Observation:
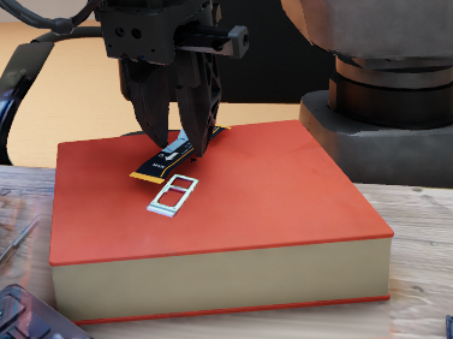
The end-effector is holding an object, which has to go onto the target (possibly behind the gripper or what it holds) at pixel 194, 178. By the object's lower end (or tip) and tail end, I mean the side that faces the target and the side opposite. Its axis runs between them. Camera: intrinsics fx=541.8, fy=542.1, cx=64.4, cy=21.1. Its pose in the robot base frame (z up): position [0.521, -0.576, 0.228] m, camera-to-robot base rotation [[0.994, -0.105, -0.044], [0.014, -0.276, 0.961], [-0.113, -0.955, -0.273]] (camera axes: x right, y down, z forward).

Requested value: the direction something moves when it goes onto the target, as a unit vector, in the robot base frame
[0.00, 0.00, -1.00]
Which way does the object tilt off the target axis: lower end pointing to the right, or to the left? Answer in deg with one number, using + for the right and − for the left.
-2
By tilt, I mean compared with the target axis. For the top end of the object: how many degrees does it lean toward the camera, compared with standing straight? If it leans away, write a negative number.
-5°
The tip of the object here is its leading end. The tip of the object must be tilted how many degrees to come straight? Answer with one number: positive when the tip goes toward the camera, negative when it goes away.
-5°
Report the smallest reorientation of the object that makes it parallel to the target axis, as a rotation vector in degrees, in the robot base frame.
[4, -3, 0]
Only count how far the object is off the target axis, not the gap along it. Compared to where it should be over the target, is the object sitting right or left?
left
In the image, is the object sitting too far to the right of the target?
No
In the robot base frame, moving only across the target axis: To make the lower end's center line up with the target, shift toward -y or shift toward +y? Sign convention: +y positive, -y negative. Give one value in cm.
-2.13
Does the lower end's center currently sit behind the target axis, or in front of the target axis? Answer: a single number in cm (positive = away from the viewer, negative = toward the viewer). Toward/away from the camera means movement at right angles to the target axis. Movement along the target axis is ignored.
2.09
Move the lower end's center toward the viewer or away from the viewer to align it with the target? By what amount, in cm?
toward, 2.09 cm
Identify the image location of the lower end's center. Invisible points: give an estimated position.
[185, 149]
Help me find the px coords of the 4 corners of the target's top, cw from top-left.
[55, 141], [298, 118], [400, 233], [47, 263]
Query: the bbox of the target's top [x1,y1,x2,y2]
[47, 118, 400, 263]
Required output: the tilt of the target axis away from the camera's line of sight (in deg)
57°
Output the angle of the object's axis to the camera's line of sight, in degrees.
65°
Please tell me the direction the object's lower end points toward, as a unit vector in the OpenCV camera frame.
[0.06, 0.98, 0.20]
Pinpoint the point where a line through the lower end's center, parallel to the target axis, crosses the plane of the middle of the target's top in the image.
[186, 159]
